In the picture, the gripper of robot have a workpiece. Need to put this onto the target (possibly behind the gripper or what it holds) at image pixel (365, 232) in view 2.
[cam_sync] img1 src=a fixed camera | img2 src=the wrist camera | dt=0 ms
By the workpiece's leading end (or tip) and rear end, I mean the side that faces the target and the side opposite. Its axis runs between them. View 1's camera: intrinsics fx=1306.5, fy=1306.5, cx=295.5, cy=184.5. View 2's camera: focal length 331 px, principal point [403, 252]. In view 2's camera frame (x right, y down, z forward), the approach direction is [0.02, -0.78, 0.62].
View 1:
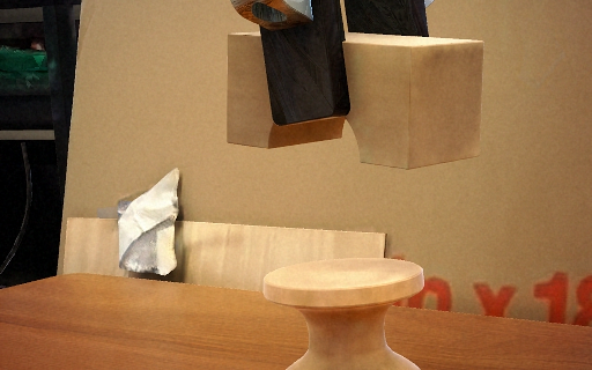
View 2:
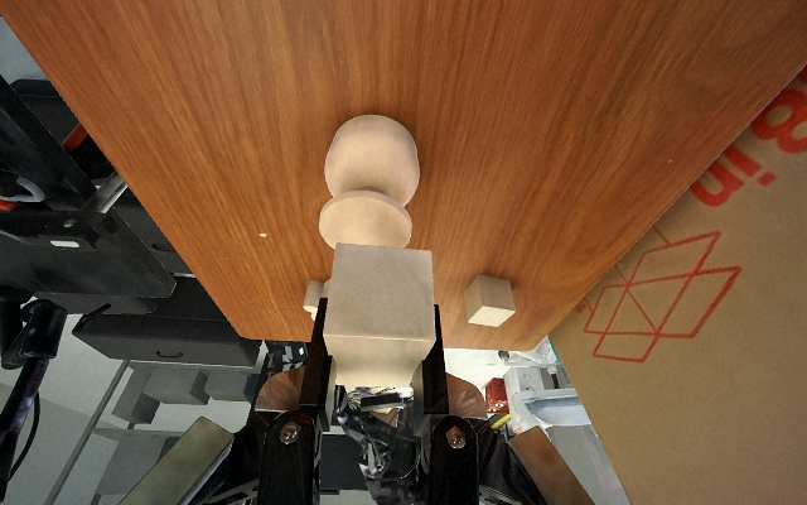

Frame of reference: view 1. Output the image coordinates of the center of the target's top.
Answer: [342, 272]
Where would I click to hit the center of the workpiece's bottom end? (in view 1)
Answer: [349, 149]
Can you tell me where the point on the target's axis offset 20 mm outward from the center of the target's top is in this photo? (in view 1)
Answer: [337, 194]
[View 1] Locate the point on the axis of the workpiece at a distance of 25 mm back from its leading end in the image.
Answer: [351, 51]
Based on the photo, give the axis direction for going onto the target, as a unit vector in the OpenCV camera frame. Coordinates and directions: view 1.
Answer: [0.07, 0.99, 0.12]
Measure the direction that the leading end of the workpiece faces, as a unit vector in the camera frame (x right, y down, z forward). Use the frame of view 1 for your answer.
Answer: [-0.01, 0.98, 0.18]
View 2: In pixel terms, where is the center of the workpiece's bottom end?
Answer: [379, 290]
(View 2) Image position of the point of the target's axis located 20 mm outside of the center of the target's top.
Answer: [360, 269]
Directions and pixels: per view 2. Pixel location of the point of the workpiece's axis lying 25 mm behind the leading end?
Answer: [374, 356]
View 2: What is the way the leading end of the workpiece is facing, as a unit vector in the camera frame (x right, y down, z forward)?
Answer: [0.02, -0.84, 0.55]
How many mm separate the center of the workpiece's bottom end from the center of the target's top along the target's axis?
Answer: 30.3 mm
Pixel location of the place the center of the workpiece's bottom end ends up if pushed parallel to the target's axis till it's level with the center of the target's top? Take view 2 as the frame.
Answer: [383, 231]
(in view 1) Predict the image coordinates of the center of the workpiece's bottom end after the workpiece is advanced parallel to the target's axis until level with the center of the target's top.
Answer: [356, 266]
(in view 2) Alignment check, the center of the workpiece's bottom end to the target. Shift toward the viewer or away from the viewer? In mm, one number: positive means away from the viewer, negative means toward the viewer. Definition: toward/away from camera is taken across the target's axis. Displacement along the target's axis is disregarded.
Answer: 2.1
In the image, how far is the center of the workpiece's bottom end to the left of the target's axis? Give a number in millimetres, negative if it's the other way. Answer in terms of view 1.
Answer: -3.7
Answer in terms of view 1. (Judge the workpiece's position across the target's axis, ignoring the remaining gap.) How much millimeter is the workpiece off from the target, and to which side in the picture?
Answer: 3.7 mm to the right
